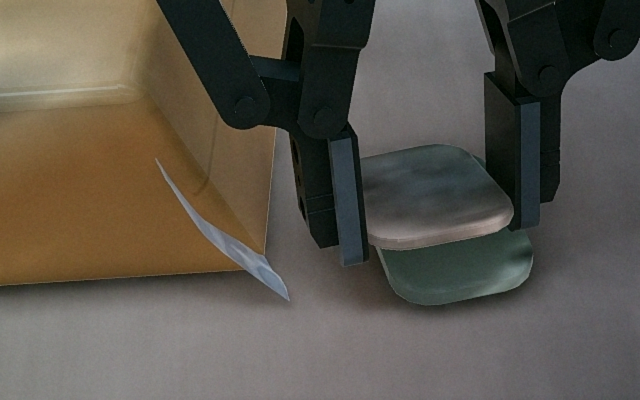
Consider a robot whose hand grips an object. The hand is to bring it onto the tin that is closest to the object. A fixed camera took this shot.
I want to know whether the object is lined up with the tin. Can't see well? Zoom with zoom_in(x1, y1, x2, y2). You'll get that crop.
zoom_in(270, 40, 620, 390)
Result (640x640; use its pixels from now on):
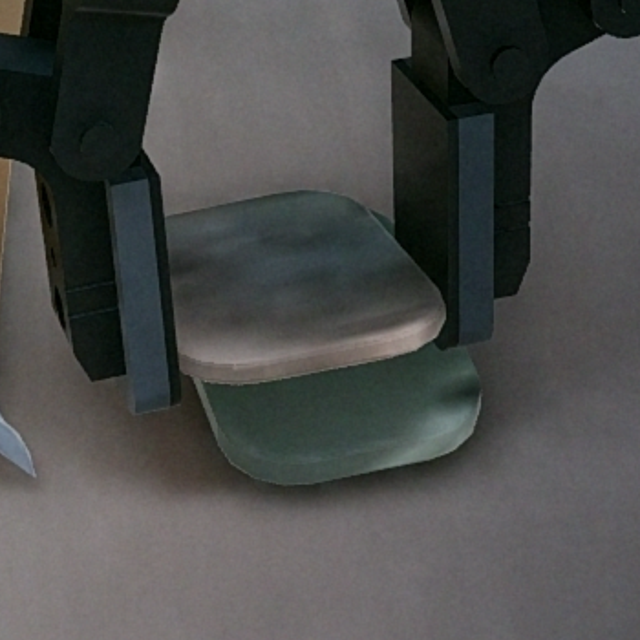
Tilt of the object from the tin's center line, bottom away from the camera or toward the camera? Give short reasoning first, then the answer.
If it were straight, the object would be seen about 47° from end-on
It's seen about 64° from end-on
Its top leans 64 - 47 = 17° away from the camera, so its bottom points toward the camera
Final answer: toward
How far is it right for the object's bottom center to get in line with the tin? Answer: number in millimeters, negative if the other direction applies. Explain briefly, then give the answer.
Bottom at [274, 292], tin at [315, 322]
Gap along the axis ≈ 10.5 mm
Pushed straight on, it lands at [273, 344]
Its miss has a component of 40.7 px left
Scale that way ≈ 6.72 px/mm
Offset = 40.7 / 6.72 = 6.1 mm
Final answer: +6.1
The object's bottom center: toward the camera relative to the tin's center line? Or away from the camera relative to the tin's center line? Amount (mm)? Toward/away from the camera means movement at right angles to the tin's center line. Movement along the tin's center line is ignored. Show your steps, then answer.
Bottom at [274, 292], tin at [315, 322]
Gap along the axis ≈ 10.5 mm
Pushed straight on, it lands at [273, 344]
Its miss has a component of 22.6 px toward the camera
Scale that way ≈ 4.66 px/mm
Offset = 22.6 / 4.66 = 4.8 mm
Final answer: 4.8 mm toward
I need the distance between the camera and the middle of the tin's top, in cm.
33.4 cm
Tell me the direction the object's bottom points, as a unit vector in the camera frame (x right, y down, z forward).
[0.11, 0.89, 0.43]
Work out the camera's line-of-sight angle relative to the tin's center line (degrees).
46
